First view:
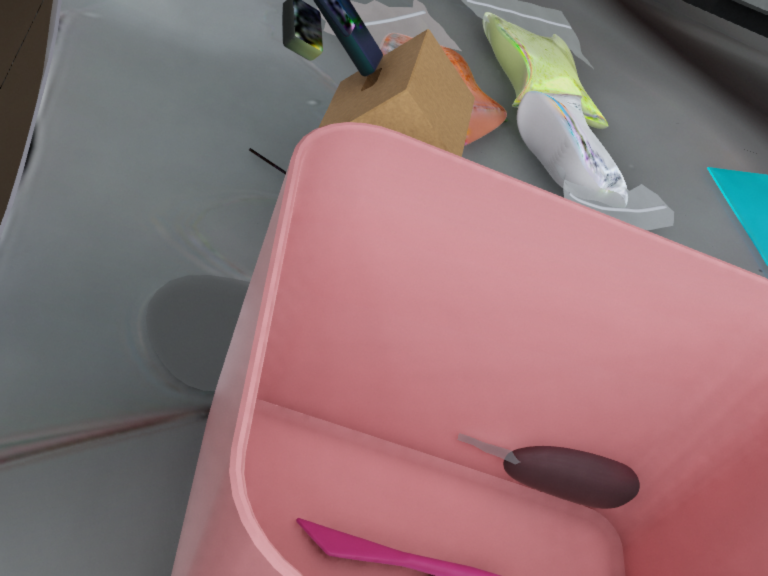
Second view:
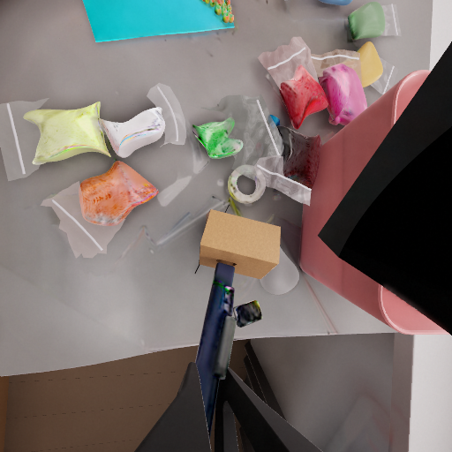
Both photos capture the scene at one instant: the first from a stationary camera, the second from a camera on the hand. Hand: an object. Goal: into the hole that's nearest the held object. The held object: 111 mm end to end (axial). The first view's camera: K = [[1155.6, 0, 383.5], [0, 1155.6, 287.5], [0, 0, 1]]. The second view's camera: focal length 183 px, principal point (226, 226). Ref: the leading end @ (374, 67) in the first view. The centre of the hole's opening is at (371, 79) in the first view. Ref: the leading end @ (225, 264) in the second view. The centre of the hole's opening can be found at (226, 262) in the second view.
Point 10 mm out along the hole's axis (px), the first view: (354, 56)
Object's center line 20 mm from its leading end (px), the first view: (343, 18)
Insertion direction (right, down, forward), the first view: [0.56, 0.74, 0.37]
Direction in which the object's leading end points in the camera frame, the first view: [0.52, 0.76, 0.39]
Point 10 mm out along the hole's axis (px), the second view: (223, 275)
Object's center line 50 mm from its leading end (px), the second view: (209, 342)
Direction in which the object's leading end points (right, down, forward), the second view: [0.19, -0.79, 0.58]
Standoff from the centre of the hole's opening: 3.0 mm
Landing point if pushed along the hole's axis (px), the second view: (226, 261)
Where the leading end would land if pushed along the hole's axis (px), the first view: (379, 74)

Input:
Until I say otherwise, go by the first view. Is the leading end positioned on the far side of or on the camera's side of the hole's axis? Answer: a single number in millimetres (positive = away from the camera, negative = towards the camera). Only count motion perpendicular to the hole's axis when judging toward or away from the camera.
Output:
-0.8

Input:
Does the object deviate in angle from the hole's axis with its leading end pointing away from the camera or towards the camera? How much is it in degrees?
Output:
Away, 1°

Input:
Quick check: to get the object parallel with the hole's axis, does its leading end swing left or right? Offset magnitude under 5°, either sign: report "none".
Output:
none

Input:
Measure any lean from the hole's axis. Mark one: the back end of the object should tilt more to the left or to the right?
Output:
left

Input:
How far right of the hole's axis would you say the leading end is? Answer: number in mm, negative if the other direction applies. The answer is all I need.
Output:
3.1

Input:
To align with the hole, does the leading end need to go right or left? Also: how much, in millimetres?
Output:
Left, 3.1 mm
